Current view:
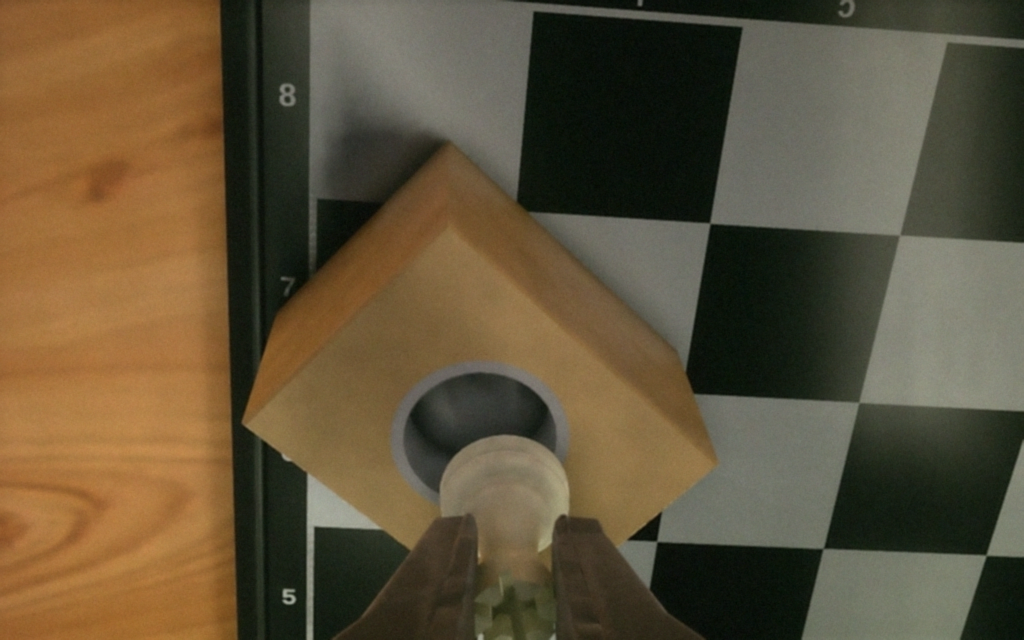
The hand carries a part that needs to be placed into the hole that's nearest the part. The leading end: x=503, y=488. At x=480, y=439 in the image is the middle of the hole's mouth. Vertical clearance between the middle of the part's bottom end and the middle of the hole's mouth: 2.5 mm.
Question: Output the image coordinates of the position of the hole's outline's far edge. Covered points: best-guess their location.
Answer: x=483, y=503

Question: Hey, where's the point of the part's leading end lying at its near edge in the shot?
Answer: x=501, y=433

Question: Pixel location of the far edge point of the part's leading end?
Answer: x=506, y=541

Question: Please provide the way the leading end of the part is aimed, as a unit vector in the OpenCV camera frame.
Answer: [-0.05, -0.43, 0.90]

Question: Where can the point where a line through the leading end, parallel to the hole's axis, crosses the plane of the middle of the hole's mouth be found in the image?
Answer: x=503, y=478

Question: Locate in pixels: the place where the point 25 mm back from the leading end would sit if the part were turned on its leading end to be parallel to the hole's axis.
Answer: x=511, y=605

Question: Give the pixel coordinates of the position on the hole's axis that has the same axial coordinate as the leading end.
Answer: x=480, y=449

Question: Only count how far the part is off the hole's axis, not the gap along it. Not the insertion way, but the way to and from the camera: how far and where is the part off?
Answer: 7 mm too far from the camera

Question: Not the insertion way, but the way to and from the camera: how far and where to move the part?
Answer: 7 mm closer to the camera

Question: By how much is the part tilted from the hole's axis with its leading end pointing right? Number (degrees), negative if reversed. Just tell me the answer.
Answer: 0
